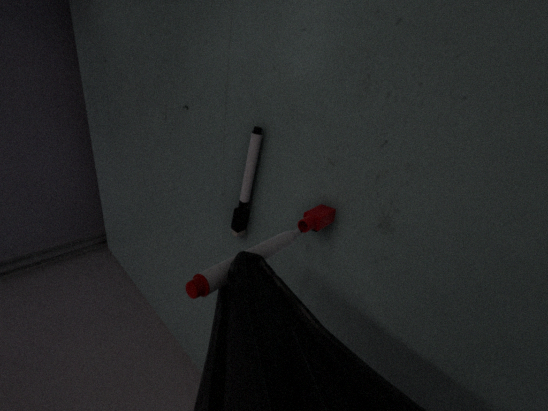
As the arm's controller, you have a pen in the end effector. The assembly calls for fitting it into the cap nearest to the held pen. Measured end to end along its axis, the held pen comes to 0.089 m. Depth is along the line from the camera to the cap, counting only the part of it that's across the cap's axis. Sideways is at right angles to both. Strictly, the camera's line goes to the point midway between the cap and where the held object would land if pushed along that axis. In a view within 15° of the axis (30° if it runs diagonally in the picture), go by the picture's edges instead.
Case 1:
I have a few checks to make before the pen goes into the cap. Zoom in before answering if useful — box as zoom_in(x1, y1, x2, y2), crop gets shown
zoom_in(250, 180, 350, 280)
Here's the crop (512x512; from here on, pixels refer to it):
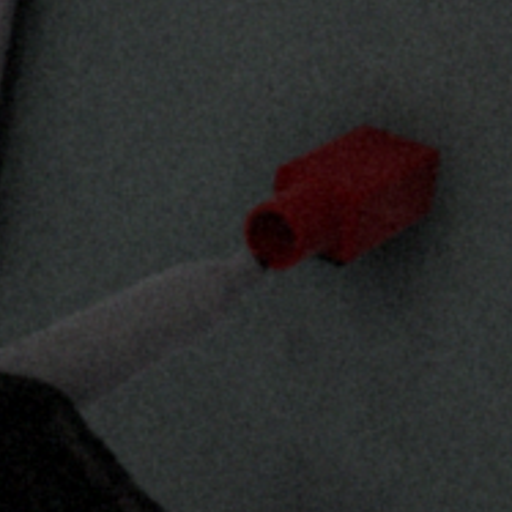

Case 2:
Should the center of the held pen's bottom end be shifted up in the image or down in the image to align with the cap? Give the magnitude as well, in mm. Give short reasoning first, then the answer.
Leading end at [264, 261], cap at [271, 237]
Gap along the axis ≈ 3.1 mm
Pushed straight in, it lands at [277, 253]
Its miss has a component of 16.9 px down in the image
Scale that way ≈ 7.66 px/mm
Offset = 16.9 / 7.66 = 2.2 mm
Final answer: 2.2 mm up

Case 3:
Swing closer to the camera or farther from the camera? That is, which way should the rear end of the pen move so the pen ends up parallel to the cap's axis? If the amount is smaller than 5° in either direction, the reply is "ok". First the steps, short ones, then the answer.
If it were straight, the pen would be seen about 41° from end-on
It's seen about 32° from end-on
Its rear end leans 41 - 32 = 9° closer to the camera, so its leading end points farther from the camera
Final answer: Farther

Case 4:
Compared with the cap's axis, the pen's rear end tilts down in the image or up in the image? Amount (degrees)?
1° up
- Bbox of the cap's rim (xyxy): [248, 210, 295, 264]
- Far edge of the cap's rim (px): [253, 248]
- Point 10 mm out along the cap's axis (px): [227, 262]
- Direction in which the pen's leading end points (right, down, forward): [0.55, -0.17, 0.82]
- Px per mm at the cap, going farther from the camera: 5.8
